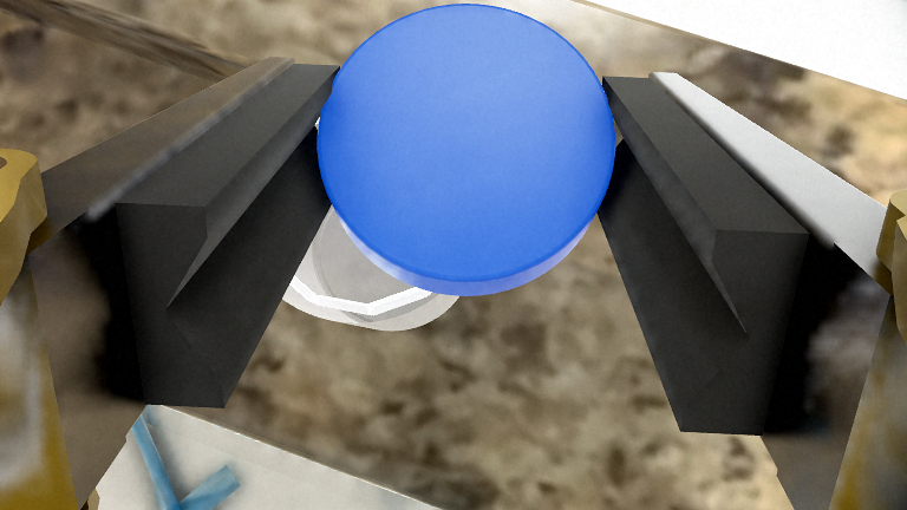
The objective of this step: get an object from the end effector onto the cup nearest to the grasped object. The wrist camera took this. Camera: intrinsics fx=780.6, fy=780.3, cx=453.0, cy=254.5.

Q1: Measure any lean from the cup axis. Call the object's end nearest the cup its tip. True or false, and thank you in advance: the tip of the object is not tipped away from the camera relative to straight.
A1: True
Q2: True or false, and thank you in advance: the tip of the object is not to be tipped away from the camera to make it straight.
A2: False
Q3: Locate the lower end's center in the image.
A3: [465, 159]
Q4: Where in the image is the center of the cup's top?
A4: [361, 197]
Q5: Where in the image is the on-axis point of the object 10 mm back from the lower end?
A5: [466, 135]
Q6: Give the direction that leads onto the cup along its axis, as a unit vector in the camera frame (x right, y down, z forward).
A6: [0.03, 0.16, 0.99]
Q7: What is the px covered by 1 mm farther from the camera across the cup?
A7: 5.6
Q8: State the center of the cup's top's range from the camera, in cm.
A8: 13.6 cm
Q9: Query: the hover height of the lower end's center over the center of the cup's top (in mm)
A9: 7.1 mm
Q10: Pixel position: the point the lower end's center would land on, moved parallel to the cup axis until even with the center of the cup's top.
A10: [466, 171]
